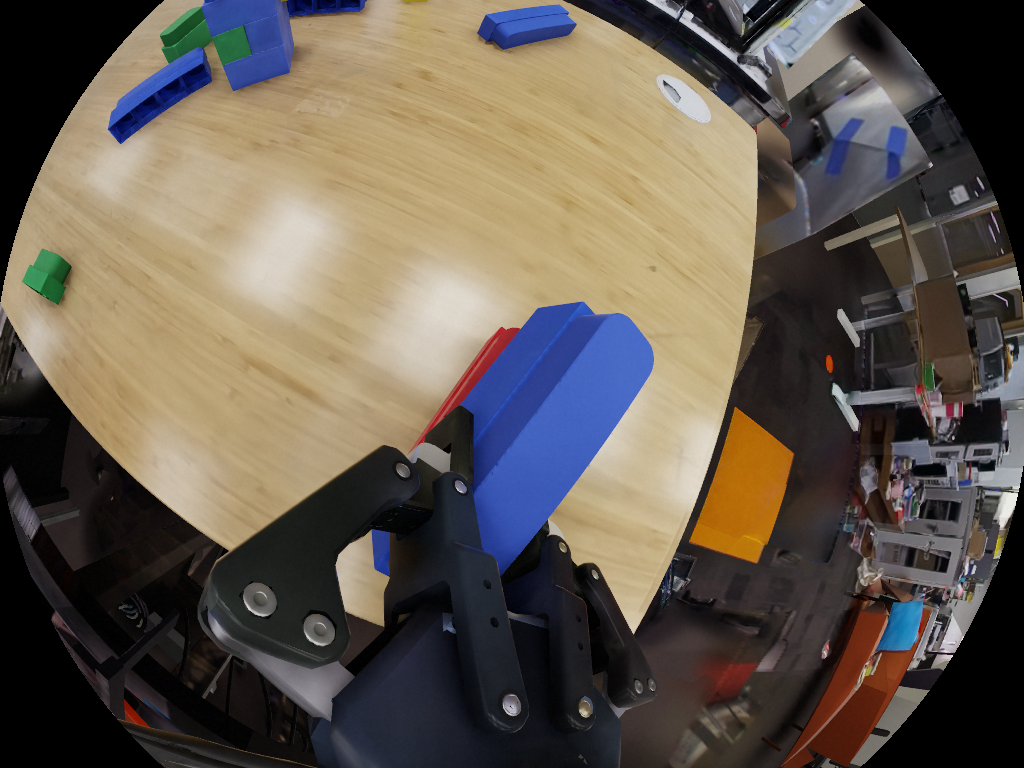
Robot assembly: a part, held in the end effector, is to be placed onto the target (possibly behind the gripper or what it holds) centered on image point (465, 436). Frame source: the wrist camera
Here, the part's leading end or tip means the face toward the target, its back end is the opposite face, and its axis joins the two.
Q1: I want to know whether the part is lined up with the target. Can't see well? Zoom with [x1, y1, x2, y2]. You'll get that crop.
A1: [270, 270, 680, 680]
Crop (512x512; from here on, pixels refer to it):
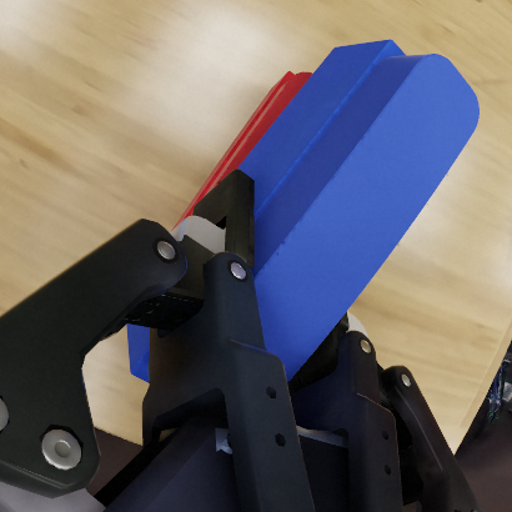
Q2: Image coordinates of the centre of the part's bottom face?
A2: [260, 205]
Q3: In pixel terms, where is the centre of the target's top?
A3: [243, 207]
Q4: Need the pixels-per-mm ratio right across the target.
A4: 2.5
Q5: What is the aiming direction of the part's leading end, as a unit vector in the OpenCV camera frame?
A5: [-0.38, -0.12, 0.92]
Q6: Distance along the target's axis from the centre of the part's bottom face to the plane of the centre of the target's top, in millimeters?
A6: Can't tell exactly from nearly end-on: roughly 0 to 16 mm. A side view would help.
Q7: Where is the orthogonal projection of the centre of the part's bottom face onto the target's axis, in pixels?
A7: [248, 209]
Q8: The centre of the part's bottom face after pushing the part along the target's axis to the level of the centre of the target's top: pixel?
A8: [254, 203]
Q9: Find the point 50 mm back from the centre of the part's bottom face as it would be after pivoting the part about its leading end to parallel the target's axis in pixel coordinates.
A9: [293, 216]
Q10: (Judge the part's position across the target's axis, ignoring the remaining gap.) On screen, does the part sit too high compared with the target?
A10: Yes
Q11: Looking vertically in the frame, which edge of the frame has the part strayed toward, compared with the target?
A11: The top edge
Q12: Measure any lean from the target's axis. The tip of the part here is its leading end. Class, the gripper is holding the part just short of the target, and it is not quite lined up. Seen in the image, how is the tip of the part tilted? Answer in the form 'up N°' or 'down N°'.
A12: up 11°
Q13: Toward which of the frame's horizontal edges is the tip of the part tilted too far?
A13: Toward the top edge
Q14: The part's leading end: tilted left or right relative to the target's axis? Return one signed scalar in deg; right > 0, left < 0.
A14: -7
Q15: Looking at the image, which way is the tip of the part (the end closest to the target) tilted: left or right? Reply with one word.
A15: left
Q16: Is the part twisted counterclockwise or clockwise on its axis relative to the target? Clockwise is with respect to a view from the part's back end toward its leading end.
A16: Clockwise
